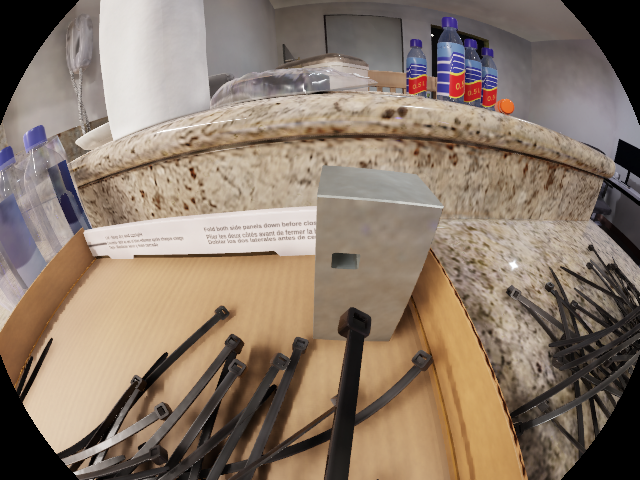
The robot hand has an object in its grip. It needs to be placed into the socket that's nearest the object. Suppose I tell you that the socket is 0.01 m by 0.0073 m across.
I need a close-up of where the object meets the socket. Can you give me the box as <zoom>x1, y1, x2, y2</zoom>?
<zoom>180, 180, 460, 460</zoom>
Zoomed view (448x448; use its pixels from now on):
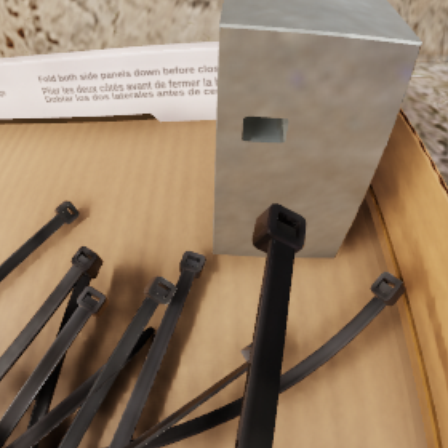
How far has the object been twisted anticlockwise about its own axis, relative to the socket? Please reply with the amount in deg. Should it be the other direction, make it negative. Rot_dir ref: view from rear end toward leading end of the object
-26
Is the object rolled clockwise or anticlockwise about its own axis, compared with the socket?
clockwise
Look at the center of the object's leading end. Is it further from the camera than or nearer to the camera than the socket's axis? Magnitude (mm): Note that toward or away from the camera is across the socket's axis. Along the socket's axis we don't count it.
nearer, 2 mm
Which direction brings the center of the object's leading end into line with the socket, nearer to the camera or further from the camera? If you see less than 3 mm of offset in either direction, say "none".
none
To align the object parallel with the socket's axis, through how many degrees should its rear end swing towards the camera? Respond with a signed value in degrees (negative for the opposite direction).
0
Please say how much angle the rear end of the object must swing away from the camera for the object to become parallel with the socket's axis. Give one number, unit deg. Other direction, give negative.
0
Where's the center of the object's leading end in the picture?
[280, 213]
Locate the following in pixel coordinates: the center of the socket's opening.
[264, 130]
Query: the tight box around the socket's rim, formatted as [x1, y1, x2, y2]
[241, 115, 289, 143]
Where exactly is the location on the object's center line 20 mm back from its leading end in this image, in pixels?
[284, 322]
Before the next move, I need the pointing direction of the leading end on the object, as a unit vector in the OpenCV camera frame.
[0.06, -0.57, 0.82]
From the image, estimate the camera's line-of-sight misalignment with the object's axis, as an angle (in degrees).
53°
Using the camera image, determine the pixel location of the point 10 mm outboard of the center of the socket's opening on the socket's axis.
[265, 161]
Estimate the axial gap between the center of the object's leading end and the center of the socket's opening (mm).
25 mm
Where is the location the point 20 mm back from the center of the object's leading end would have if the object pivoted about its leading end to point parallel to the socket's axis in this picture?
[284, 322]
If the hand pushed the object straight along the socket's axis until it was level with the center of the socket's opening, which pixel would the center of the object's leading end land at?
[275, 122]
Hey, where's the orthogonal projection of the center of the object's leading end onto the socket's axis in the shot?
[267, 220]
